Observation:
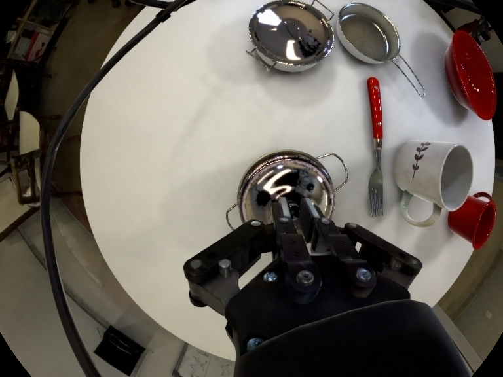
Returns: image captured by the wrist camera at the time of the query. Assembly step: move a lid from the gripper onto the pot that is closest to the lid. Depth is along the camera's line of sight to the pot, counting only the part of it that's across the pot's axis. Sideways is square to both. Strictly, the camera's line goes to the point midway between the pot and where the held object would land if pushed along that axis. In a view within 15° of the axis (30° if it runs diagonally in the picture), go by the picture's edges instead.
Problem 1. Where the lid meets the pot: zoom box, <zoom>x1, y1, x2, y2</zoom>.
<zoom>200, 120, 360, 280</zoom>
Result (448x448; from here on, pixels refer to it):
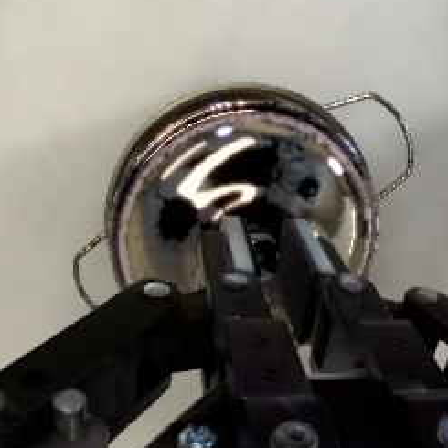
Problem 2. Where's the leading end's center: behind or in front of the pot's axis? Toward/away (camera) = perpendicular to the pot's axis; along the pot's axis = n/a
Behind
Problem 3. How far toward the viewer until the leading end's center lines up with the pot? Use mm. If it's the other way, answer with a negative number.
5.1
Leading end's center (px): (248, 240)
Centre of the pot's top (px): (243, 223)
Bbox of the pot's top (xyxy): [105, 84, 375, 345]
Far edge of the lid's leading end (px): (289, 351)
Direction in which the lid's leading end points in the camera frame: [0.02, -0.24, 0.97]
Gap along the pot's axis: 4.4 mm
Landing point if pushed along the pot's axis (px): (246, 237)
